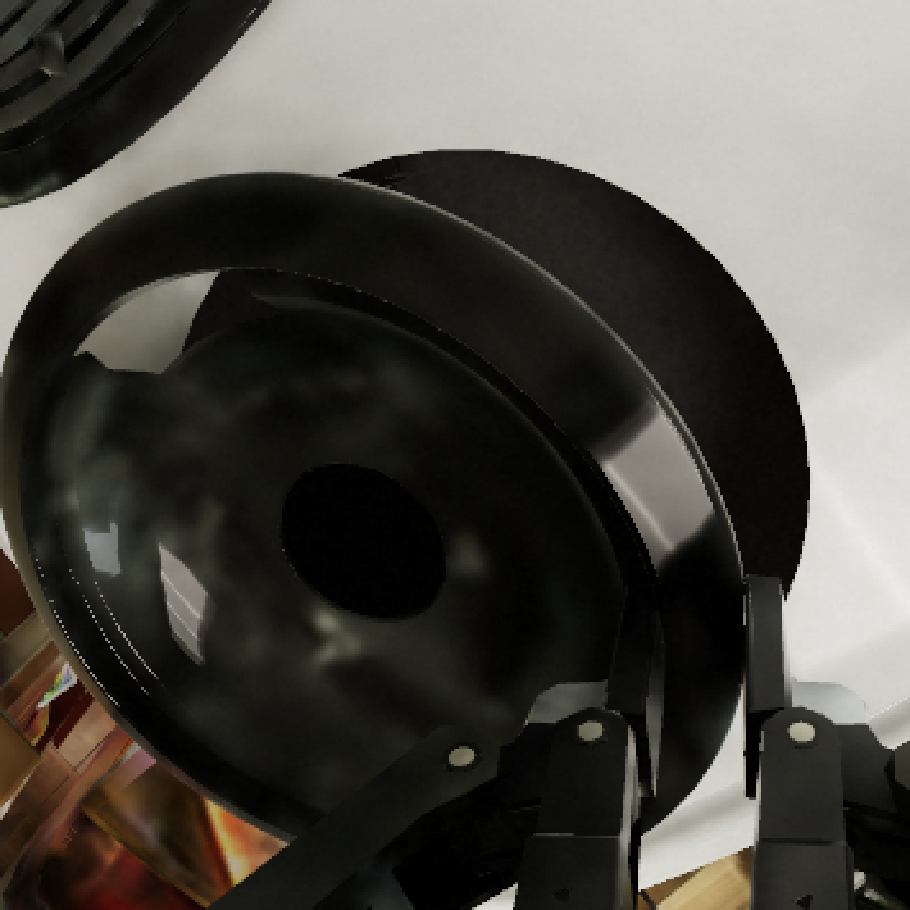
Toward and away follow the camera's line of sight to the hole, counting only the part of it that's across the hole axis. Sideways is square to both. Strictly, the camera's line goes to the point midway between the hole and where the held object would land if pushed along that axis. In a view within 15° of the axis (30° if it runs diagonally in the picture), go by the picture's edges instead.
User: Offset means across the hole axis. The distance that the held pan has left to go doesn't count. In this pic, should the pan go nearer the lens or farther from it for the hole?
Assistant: Nearer
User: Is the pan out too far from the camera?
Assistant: Yes
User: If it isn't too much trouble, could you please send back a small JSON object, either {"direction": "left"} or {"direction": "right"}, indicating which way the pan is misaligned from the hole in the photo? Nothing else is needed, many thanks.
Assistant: {"direction": "left"}
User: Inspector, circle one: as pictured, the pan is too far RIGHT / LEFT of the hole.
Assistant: Left
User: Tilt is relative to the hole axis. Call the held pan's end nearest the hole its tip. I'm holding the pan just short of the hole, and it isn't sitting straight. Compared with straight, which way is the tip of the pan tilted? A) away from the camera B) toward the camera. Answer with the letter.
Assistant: B
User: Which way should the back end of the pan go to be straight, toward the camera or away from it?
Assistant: Toward the camera, by 5°.
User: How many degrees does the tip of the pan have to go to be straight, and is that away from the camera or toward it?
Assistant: 5°, away from the camera
